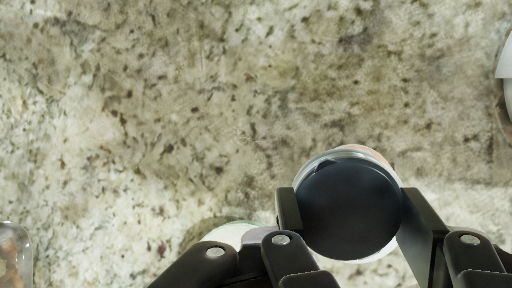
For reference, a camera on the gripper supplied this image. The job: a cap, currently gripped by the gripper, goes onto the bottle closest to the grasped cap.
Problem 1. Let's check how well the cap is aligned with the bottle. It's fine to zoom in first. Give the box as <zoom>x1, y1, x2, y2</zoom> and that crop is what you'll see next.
<zoom>210, 38, 460, 288</zoom>
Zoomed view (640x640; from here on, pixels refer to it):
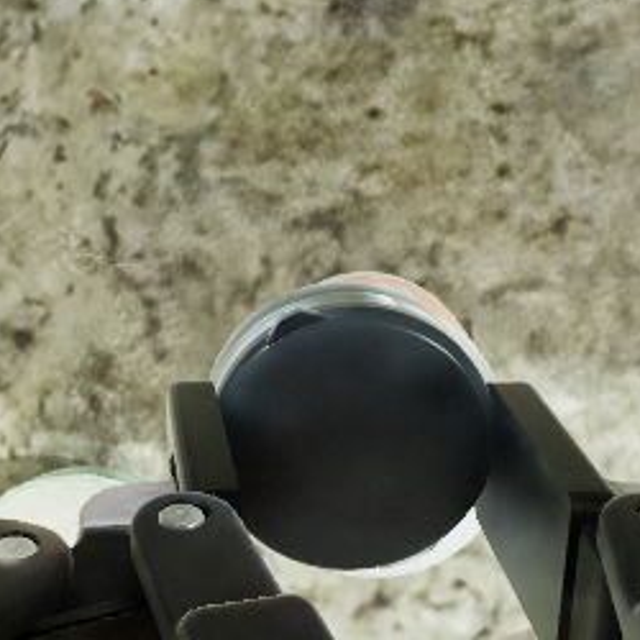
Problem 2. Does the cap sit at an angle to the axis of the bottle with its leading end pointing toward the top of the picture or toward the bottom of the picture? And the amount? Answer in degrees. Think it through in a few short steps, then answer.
Leading end at [338, 408]
10 mm back along its center line: [349, 435]
If it were straight, that would be at [336, 421]
The difference has a component of 14.1 px toward the bottom of the picture
At about 6.95 px/mm, that's 14.1 / 6.95 = 2.0 mm
Its back end leans asin(2.0 / 10) = 12° that way, so its leading end points toward the top of the picture
Answer: up, 12°
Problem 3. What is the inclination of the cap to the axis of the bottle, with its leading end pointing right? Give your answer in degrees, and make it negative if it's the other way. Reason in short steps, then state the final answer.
Leading end at [338, 408]
10 mm back along its center line: [349, 435]
If it were straight, that would be at [336, 421]
The difference has a component of 12.8 px right
At about 7.18 px/mm, that's 12.8 / 7.18 = 1.8 mm
Its back end leans asin(1.8 / 10) = 10° that way, so its leading end points left
Answer: -10
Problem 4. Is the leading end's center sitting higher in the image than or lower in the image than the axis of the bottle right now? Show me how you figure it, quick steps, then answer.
Leading end at [338, 408], bottle at [366, 472]
Gap along the axis ≈ 10.5 mm
Pushed straight on, it lands at [339, 396]
Its miss has a component of 75.1 px toward the top of the picture
Scale that way ≈ 6.18 px/mm
Offset = 75.1 / 6.18 = 12.2 mm
Answer: higher
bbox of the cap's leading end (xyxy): [204, 280, 472, 528]
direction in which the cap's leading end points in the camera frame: [0.03, -0.27, 0.96]
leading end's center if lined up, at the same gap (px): [366, 489]
